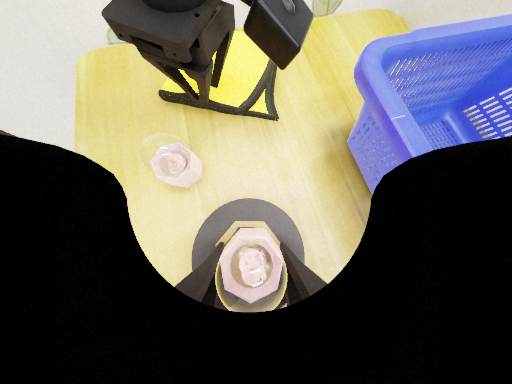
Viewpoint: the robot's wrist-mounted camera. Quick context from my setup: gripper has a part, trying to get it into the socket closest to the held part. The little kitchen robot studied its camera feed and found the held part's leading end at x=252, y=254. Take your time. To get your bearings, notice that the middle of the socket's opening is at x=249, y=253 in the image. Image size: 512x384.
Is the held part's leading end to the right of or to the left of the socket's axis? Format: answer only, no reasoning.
right
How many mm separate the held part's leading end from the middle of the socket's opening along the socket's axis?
Can't tell exactly from nearly end-on: probably 0 to 16 mm. A side view would help.
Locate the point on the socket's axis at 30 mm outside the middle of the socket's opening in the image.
x=249, y=258
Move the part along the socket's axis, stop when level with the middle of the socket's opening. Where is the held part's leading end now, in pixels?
x=251, y=253
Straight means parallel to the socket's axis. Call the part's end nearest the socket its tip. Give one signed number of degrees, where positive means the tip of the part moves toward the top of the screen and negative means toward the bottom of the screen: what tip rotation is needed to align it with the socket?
-6
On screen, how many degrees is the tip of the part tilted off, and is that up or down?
6°, up
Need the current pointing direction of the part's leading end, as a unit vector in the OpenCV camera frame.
[-0.03, 0.15, 0.99]
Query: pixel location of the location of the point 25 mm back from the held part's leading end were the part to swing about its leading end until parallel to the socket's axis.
x=252, y=258
